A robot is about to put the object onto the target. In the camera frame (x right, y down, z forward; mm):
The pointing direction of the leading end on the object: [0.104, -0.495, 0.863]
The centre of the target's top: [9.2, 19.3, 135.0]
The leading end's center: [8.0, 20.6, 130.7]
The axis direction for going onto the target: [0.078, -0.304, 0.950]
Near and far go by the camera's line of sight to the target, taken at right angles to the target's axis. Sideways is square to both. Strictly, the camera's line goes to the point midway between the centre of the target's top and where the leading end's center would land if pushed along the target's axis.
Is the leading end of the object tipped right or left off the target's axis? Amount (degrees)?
right, 1 degree

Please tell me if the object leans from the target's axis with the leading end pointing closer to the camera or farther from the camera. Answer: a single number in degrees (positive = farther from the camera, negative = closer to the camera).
-12

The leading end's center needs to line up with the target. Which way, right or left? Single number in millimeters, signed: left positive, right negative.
-0.8
